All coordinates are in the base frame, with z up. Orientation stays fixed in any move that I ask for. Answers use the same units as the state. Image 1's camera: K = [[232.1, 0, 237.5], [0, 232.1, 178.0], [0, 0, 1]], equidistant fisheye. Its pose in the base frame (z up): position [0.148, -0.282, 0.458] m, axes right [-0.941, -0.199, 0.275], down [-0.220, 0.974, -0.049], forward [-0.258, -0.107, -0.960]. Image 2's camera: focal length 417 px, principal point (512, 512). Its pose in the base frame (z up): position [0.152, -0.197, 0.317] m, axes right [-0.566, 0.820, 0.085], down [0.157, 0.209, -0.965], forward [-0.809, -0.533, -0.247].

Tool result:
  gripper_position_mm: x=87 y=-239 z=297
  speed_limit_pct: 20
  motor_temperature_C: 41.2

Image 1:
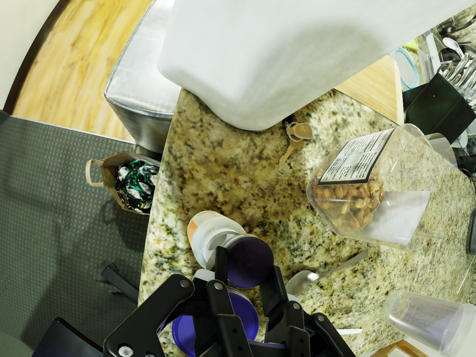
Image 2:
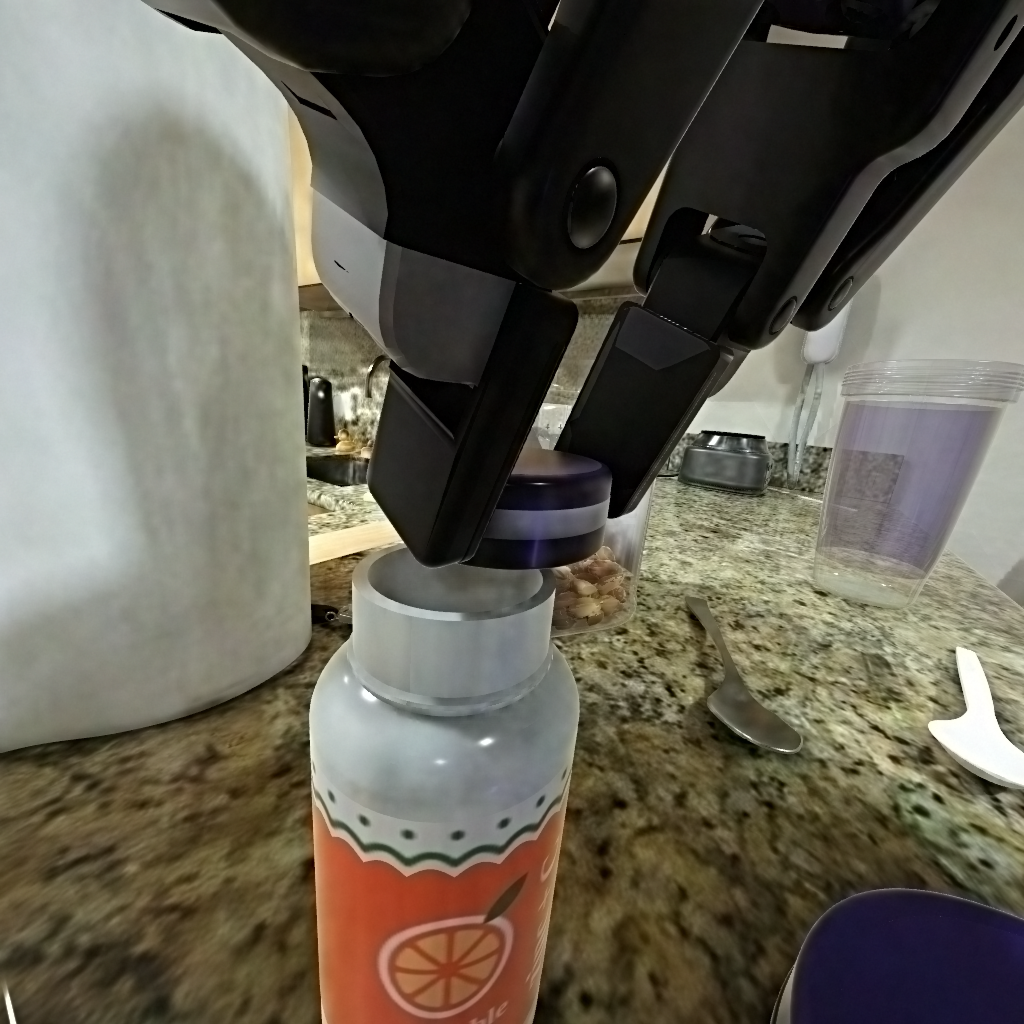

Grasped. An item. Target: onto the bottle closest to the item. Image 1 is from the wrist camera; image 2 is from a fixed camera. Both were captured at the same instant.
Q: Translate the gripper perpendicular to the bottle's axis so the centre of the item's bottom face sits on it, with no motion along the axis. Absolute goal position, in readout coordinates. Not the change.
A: x=98 y=-240 z=297
